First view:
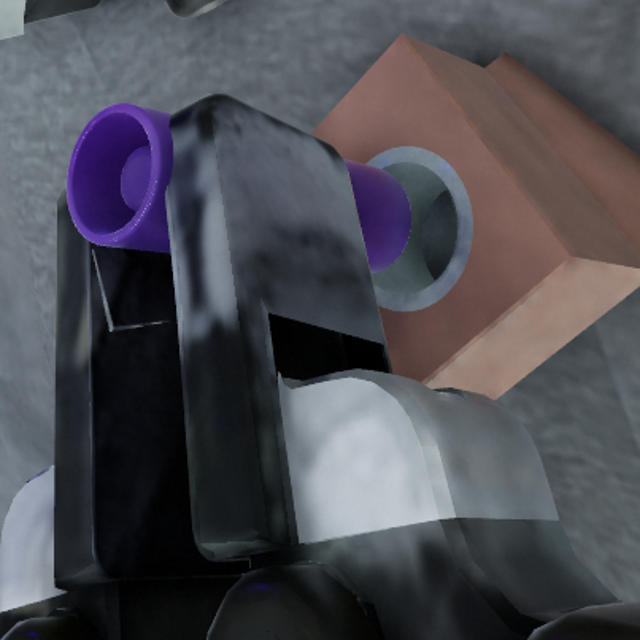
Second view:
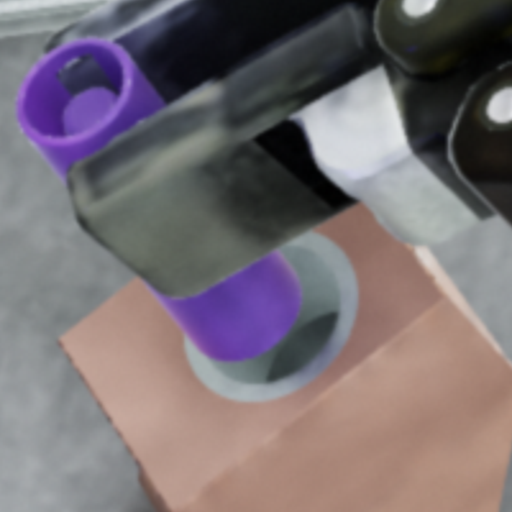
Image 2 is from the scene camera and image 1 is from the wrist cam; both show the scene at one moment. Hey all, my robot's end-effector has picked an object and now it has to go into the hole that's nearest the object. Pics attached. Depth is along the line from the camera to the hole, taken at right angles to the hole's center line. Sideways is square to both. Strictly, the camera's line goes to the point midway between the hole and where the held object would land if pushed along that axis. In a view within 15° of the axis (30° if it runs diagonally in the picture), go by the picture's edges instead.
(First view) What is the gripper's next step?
Tilt the object's tail end 5 degrees away from the camera, pivoting on its leading end. Move the object 1.9 mm towards the camera. Then push it straight in.
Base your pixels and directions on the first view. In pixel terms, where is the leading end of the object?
(365, 219)
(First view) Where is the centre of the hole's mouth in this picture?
(401, 226)
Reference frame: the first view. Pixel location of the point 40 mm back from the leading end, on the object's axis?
(144, 179)
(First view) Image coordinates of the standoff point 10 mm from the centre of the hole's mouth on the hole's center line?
(354, 218)
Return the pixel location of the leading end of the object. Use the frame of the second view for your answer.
(245, 309)
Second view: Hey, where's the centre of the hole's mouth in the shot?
(270, 314)
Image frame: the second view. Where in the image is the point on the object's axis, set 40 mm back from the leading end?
(92, 115)
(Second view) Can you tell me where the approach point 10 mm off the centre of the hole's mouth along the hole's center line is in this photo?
(232, 276)
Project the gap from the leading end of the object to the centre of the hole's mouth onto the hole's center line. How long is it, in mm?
5.3 mm
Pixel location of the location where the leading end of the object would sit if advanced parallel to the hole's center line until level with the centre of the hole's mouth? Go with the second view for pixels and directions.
(265, 329)
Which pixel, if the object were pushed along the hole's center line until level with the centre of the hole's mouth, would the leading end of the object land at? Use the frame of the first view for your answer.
(390, 224)
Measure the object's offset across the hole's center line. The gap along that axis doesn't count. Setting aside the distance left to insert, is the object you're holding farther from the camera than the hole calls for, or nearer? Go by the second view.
Nearer
